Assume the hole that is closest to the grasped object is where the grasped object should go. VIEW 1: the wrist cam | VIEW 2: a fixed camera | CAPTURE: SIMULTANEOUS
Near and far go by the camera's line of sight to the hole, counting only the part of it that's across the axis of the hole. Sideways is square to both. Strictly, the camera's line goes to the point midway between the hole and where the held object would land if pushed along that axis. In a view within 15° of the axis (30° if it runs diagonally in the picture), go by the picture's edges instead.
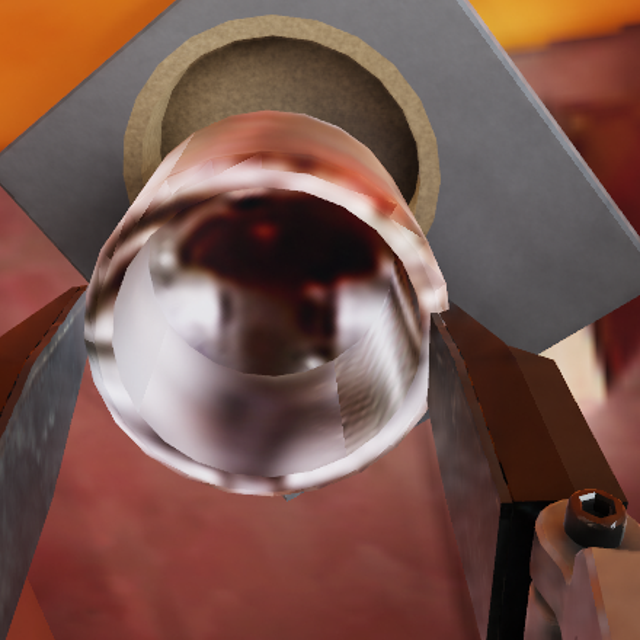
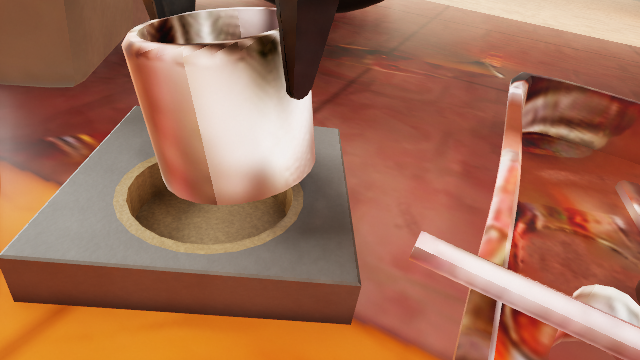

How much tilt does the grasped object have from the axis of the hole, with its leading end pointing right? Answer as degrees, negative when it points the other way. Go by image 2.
11
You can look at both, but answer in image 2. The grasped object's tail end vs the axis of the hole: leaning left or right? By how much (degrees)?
11° left
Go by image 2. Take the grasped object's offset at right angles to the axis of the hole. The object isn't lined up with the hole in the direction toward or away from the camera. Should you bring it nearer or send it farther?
Nearer
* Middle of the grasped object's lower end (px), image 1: (271, 249)
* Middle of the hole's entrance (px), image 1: (278, 177)
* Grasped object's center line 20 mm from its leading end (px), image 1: (271, 281)
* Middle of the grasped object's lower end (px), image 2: (240, 160)
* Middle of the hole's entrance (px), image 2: (213, 190)
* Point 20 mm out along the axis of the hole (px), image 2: (213, 138)
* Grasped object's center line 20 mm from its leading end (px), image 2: (231, 106)
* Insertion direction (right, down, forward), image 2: [-0.14, 0.83, 0.54]
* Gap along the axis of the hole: 7.5 mm
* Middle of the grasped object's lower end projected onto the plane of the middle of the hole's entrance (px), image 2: (240, 177)
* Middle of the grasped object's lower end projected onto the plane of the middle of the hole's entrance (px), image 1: (277, 234)
